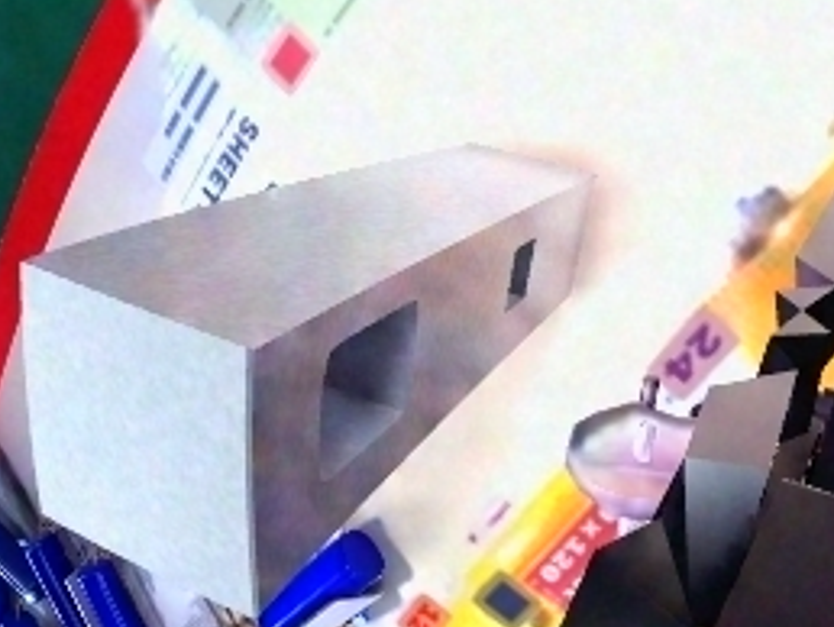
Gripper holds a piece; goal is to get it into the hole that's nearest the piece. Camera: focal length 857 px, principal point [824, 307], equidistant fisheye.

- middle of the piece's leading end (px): [568, 444]
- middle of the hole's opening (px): [371, 385]
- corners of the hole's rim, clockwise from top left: [323, 353], [422, 292], [408, 410], [317, 494]
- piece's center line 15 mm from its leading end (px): [665, 464]
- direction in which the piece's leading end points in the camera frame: [-0.95, -0.21, -0.21]
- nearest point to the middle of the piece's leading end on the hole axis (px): [562, 443]
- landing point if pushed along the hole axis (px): [385, 389]

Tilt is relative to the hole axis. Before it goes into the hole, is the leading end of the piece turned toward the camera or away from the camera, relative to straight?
toward

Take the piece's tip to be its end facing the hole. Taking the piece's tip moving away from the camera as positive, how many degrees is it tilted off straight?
-7°

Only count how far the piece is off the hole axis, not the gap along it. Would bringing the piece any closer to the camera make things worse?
No

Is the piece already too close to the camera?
No
